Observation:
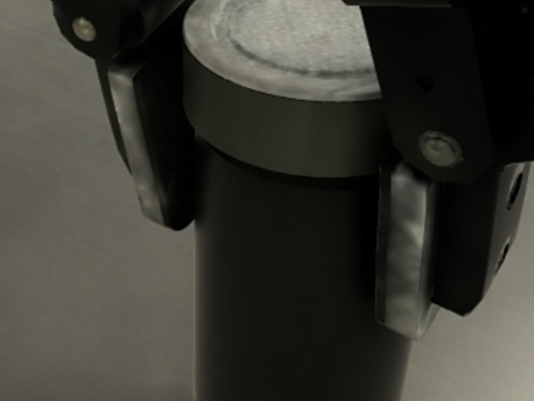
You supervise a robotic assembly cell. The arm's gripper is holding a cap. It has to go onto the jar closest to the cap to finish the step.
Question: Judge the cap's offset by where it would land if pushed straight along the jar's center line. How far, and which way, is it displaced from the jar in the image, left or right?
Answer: 1.2 mm left
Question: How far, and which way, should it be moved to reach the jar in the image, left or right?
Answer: 1.2 mm right
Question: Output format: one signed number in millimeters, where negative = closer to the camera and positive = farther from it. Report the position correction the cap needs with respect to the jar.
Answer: 3.3
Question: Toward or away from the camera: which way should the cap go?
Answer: Away from the camera
